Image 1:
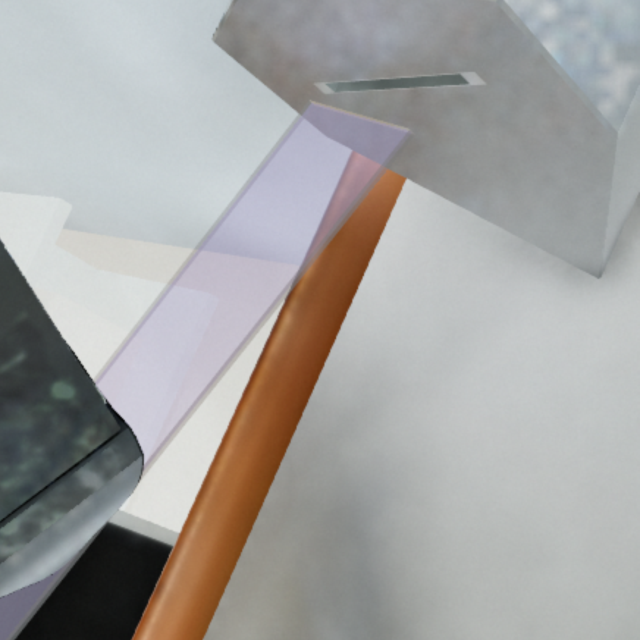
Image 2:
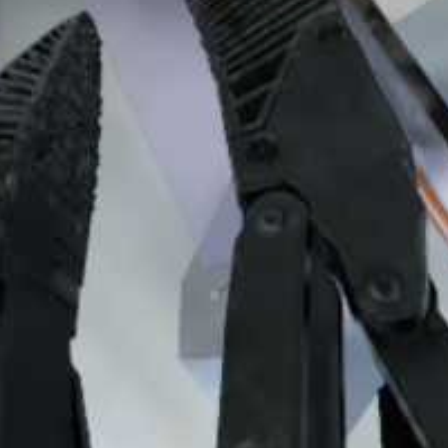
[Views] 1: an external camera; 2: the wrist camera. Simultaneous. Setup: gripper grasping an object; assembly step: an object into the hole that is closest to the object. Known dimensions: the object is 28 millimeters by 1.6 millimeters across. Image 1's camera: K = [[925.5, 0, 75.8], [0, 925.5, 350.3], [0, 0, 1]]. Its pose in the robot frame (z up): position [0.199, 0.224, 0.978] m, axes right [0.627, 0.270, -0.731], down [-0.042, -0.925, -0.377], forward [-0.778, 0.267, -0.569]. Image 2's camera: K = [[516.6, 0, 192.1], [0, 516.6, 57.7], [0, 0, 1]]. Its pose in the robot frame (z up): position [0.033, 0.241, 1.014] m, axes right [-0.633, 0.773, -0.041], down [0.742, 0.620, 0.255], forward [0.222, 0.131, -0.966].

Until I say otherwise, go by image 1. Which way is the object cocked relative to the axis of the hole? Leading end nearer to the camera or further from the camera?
nearer
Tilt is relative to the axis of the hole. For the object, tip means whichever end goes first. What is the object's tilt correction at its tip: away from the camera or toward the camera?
The tip needs 6.8° away from the camera.
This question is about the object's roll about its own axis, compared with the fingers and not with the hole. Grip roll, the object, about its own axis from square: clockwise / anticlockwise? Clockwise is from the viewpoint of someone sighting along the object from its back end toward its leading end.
anticlockwise
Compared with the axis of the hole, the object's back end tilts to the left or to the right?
left
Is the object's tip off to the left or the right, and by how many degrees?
The right, 13.5°
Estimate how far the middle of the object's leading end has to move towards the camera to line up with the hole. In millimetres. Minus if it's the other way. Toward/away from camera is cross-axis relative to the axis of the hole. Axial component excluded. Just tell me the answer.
0.1
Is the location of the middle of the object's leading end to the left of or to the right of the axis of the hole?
left
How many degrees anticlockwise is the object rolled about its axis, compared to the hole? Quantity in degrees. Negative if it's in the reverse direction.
1.0
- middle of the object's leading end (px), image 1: (358, 116)
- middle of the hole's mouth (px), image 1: (392, 83)
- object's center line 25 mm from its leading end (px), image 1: (267, 232)
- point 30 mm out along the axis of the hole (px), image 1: (319, 239)
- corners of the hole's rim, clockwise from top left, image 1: (324, 83), (460, 73), (470, 84), (334, 92)
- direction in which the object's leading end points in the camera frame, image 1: [0.61, -0.79, -0.11]
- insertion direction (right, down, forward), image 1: [0.43, -0.90, 0.05]
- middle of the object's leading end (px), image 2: (247, 255)
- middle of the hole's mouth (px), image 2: (253, 270)
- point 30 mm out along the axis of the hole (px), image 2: (202, 204)
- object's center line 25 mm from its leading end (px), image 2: (221, 194)
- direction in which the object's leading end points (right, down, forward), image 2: [0.36, 0.88, 0.31]
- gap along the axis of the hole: 7.4 mm
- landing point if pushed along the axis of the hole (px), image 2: (259, 271)
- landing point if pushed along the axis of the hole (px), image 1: (376, 77)
